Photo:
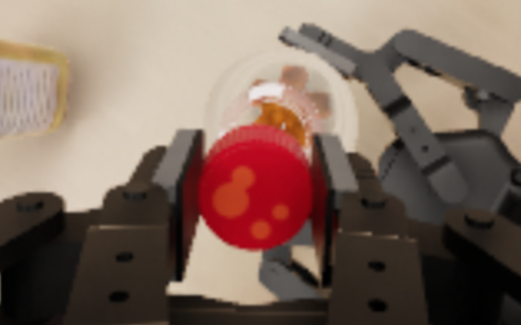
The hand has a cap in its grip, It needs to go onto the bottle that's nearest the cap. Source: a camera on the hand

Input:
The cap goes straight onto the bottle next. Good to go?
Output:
No. Swing the cap's tail end 3 degrees to the left and 12 degrees toward the top of the picture, pivoting on its leading end. Shift the cap 3.1 mm to the right and 8.8 mm toward the top of the picture. Then push it straight on.
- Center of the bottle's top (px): (268, 140)
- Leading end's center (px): (256, 176)
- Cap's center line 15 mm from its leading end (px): (256, 197)
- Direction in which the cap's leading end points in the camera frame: [-0.01, -0.14, 0.99]
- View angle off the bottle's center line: 5 degrees
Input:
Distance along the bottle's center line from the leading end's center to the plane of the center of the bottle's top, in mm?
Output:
Can't tell exactly from nearly end-on: probably 0 to 13 mm. A side view would help.
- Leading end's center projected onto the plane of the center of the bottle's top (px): (258, 171)
